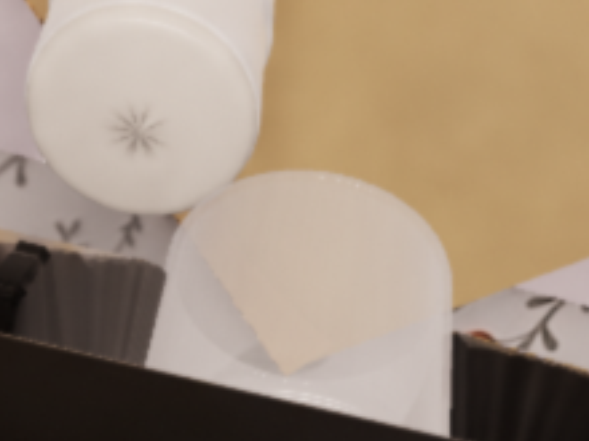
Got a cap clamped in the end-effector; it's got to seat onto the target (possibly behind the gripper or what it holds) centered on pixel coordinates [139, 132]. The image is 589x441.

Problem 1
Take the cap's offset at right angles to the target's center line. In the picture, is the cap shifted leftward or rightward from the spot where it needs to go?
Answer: It's shifted rightward.
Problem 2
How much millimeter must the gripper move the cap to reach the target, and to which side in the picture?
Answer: 17.1 mm to the left
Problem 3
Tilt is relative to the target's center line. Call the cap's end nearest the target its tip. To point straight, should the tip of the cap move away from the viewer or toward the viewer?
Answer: away
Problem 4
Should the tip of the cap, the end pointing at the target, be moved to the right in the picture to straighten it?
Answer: No
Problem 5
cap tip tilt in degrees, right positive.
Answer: 4
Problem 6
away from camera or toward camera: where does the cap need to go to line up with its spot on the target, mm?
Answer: toward camera, 4.9 mm
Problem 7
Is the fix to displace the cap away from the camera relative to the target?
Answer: No
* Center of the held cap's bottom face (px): [308, 286]
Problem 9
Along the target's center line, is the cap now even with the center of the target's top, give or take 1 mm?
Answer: No
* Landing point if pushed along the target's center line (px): [307, 193]
